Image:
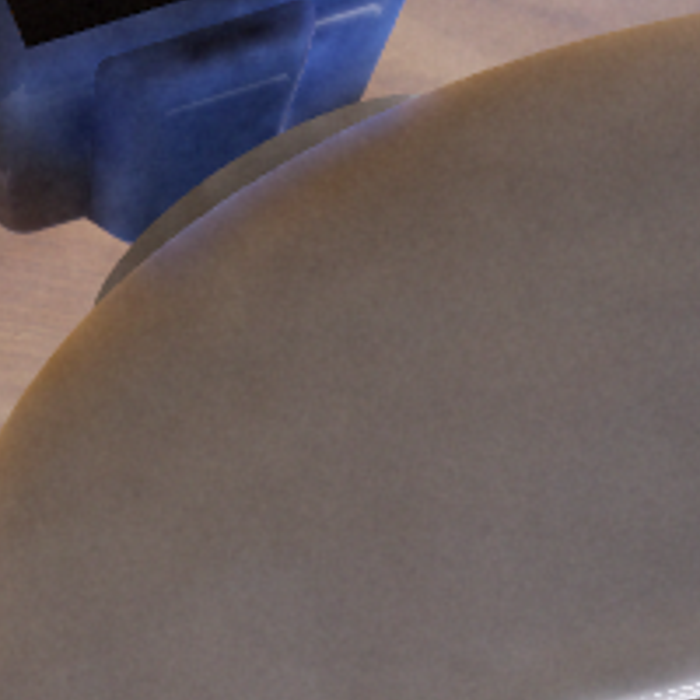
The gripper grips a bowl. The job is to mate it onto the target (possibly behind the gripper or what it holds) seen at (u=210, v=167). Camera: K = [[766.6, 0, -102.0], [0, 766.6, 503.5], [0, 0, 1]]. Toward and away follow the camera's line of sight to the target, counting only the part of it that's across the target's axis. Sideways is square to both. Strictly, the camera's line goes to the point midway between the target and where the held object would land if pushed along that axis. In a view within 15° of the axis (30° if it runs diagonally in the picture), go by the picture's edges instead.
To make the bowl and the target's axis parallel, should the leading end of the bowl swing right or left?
right
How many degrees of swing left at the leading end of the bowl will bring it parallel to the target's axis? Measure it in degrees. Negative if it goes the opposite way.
-2
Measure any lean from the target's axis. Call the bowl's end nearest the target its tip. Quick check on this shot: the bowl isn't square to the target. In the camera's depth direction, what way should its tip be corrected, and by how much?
Away from the camera, 7°
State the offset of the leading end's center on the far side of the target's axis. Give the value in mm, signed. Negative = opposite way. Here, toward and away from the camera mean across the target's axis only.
5
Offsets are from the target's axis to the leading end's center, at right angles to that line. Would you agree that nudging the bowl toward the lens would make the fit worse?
No
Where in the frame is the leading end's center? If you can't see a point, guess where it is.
(262, 251)
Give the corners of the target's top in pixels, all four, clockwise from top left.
(153, 107), (310, 59), (257, 215), (131, 251)
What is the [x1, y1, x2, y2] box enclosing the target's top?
[131, 59, 310, 251]
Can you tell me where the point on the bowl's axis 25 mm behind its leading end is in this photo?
(343, 389)
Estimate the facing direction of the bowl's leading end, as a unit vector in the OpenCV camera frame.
[-0.30, -0.89, 0.33]
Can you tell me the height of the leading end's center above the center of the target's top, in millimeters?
15
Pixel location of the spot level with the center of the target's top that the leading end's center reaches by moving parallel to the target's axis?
(224, 181)
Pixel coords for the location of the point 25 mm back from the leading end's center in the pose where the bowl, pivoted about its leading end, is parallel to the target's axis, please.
(335, 385)
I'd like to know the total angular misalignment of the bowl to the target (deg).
7
